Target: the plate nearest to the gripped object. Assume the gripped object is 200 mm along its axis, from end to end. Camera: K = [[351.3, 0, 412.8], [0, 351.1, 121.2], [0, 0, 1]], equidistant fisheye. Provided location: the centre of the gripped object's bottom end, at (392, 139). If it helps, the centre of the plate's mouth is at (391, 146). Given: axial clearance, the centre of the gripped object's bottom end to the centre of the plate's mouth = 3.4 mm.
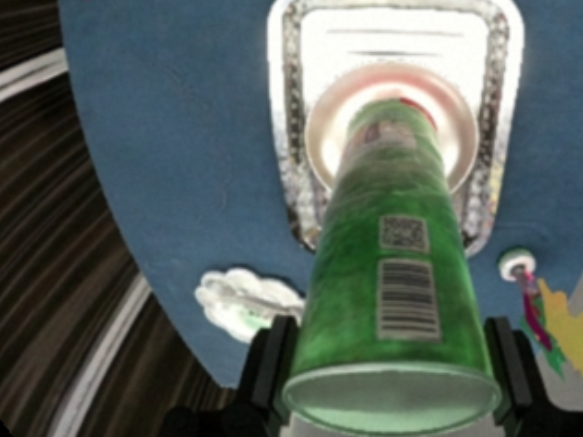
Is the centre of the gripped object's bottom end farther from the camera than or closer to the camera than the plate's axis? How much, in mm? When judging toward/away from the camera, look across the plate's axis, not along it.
7.6 mm closer
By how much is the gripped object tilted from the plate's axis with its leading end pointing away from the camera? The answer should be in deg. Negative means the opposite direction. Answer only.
0
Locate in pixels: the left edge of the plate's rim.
(307, 144)
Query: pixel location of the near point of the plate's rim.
(392, 62)
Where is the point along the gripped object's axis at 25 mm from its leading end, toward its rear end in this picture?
(391, 155)
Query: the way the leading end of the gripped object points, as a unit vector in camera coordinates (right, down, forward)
[-0.05, -0.39, 0.92]
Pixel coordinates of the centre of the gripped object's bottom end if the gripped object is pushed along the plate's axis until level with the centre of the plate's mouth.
(392, 137)
